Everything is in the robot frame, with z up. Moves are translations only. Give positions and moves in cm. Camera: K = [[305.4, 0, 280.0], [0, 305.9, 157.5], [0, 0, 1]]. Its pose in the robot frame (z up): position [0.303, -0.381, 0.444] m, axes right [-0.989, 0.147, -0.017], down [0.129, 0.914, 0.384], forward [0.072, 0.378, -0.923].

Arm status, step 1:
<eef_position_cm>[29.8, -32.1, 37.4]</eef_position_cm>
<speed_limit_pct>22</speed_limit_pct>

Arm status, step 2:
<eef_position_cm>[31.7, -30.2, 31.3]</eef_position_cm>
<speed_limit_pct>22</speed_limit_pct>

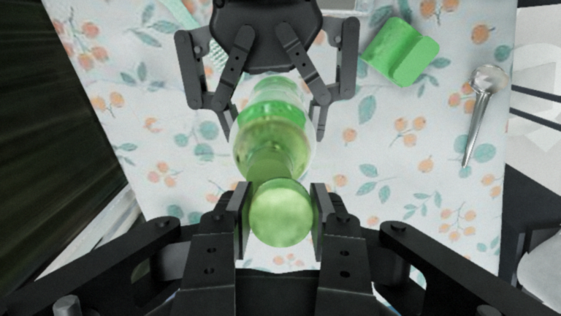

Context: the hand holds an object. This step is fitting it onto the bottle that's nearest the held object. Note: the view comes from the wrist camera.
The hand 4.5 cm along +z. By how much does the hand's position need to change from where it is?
[0.0, 0.0, 4.5]
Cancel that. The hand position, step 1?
[29.8, -32.1, 37.4]
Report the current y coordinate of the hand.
-30.2
